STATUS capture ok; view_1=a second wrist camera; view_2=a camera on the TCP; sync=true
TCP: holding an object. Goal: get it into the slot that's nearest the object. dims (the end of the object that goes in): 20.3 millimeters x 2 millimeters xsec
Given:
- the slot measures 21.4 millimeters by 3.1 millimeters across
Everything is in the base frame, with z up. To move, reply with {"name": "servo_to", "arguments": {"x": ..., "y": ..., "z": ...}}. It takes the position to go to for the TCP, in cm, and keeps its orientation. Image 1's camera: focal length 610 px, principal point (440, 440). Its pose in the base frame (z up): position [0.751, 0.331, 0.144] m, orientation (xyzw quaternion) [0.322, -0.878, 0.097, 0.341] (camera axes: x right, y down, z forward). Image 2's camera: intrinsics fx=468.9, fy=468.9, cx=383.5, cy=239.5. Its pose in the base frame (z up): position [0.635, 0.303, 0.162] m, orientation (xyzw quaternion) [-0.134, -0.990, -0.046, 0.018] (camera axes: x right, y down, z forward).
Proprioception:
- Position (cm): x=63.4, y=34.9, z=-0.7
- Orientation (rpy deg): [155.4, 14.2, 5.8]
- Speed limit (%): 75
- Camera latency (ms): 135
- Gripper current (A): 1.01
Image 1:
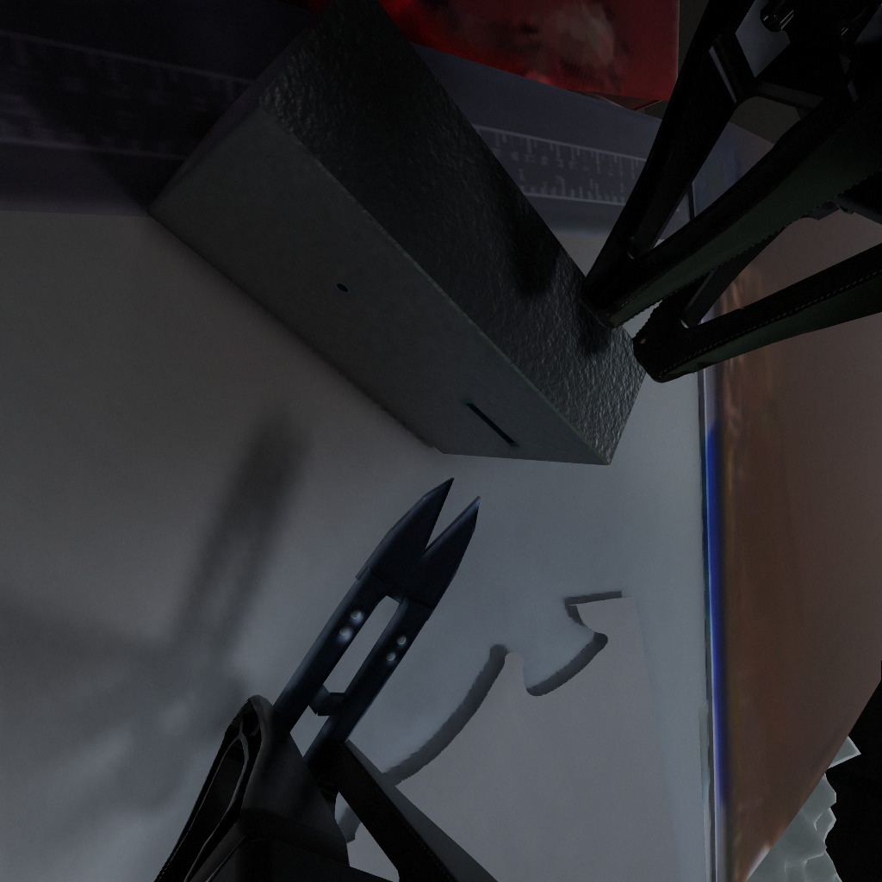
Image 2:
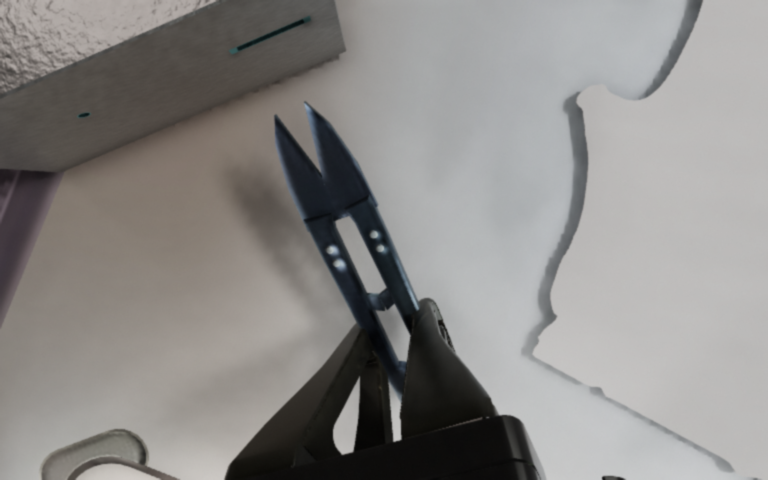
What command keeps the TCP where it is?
{"name": "servo_to", "arguments": {"x": 63.4, "y": 34.9, "z": -0.7}}
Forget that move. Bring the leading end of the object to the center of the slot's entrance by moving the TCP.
{"name": "servo_to", "arguments": {"x": 63.4, "y": 32.6, "z": -1.2}}
